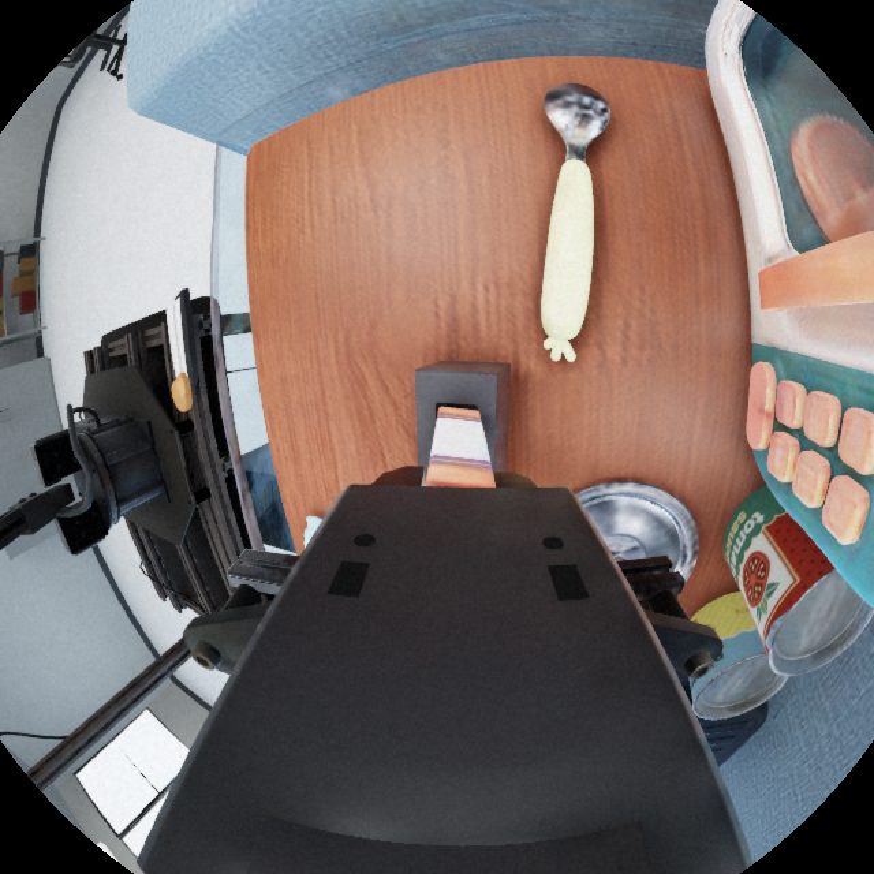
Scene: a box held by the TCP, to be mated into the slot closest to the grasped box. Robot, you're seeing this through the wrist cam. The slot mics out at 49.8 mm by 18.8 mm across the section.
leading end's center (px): (452, 461)
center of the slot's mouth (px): (456, 458)
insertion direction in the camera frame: [0.34, -0.31, 0.89]
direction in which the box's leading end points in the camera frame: [0.05, -0.33, 0.94]
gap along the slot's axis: 4 mm
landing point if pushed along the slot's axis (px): (455, 457)
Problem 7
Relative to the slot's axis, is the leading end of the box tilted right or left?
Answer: left
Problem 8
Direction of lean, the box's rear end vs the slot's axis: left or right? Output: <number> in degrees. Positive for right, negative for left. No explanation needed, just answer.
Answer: 17
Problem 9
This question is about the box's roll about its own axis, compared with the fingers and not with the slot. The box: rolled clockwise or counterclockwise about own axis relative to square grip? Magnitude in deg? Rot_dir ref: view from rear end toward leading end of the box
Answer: clockwise, 6°
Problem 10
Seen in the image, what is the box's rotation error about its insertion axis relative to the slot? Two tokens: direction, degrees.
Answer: clockwise 7
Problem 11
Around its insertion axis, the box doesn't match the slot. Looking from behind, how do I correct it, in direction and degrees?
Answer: Counter-clockwise by 7°
